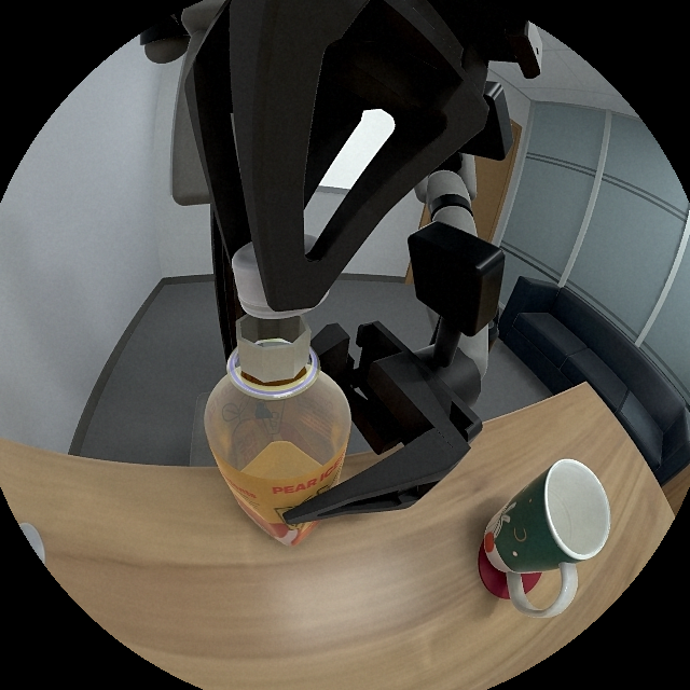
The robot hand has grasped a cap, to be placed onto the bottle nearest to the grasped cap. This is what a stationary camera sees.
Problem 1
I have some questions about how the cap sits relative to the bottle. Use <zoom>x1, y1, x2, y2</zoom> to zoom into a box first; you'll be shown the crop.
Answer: <zoom>200, 240, 350, 390</zoom>
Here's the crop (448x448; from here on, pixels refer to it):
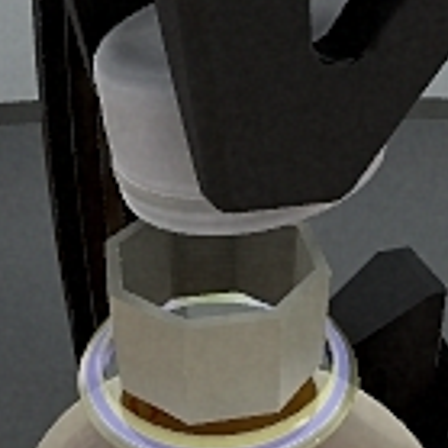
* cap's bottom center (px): (251, 153)
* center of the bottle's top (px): (214, 255)
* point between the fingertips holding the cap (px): (205, 145)
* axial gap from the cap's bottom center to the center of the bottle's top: 6 mm
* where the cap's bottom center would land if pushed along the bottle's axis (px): (249, 198)
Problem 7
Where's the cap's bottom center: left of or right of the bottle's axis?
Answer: right
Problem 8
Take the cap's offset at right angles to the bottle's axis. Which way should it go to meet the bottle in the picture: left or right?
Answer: Left
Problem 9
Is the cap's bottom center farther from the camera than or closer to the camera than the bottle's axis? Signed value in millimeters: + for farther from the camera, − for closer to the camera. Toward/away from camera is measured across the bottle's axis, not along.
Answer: 12
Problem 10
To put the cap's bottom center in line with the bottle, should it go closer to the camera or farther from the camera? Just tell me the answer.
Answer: closer
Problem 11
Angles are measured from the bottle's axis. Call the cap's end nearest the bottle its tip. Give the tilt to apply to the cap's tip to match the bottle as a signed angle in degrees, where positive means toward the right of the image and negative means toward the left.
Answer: -11°
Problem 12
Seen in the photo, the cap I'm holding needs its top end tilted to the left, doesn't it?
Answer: No
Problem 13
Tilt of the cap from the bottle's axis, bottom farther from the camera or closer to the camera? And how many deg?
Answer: farther, 3°
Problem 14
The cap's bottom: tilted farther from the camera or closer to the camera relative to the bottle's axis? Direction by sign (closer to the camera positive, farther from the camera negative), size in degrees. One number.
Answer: -3
